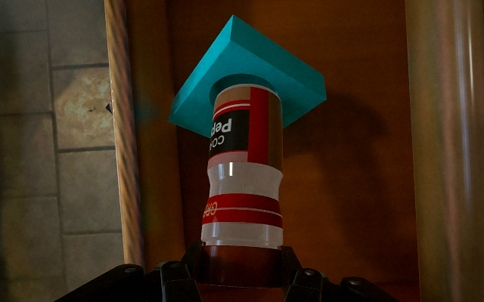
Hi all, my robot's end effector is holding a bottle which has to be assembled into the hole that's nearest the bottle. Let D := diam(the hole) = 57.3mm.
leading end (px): (248, 102)
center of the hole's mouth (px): (243, 99)
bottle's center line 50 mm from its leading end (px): (245, 160)
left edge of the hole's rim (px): (209, 97)
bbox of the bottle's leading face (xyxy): [216, 82, 280, 119]
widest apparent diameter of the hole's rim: 69 px
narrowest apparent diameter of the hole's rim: 47 px
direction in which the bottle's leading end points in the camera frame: [0.05, -0.91, 0.41]
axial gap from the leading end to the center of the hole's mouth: 8 mm
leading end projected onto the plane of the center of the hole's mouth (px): (248, 95)
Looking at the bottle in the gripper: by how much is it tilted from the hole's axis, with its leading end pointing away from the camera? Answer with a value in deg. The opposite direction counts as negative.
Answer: -7
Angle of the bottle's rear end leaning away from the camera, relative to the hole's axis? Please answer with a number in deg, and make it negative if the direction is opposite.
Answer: 7
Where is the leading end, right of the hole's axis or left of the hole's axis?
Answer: right
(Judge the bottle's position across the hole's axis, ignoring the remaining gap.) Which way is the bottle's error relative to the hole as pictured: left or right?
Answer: Right
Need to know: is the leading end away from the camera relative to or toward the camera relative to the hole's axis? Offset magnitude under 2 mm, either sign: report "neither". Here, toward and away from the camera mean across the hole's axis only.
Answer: toward
